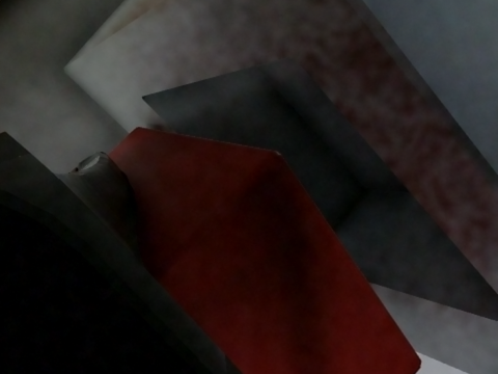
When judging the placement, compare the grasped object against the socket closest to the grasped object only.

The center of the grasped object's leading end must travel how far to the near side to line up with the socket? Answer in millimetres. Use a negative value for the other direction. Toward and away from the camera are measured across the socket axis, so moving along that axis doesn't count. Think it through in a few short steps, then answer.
Leading end at (267, 232), socket at (303, 195)
Gap along the axis ≈ 4.0 mm
Pushed straight in, it lands at (280, 215)
Its miss has a component of 29.9 px to the far side
Scale that way ≈ 1.71 px/mm
Offset = 29.9 / 1.71 = 17.5 mm
Answer: 17.5
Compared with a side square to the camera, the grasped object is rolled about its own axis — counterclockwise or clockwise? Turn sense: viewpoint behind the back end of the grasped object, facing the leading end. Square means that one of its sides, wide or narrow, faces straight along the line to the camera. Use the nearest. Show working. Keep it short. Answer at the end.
Across its leading end, its midline runs from (193, 133) to (329, 313)
Square to the camera, that would run from (172, 144) to (370, 325)
So it's rolled about 35° clockwise
Answer: Clockwise
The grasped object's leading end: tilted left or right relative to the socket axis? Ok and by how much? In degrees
Right, 5°
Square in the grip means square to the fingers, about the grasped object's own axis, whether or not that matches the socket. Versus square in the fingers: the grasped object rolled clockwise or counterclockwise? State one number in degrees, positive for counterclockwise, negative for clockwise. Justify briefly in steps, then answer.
Across its leading end, its midline runs from (193, 133) to (329, 313)
Square in the fingers, that would run from (185, 132) to (339, 318)
So it's rolled about 7° clockwise
Answer: -7
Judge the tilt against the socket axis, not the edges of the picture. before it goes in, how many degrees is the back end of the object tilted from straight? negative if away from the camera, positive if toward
+2°
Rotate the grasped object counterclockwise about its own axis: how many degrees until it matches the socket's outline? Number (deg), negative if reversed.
7
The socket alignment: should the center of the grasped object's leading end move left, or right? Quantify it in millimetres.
Right, 1.0 mm
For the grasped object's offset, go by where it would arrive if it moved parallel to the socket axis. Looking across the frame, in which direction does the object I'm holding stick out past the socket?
To the left.
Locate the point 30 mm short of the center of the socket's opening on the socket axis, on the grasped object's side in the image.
(186, 347)
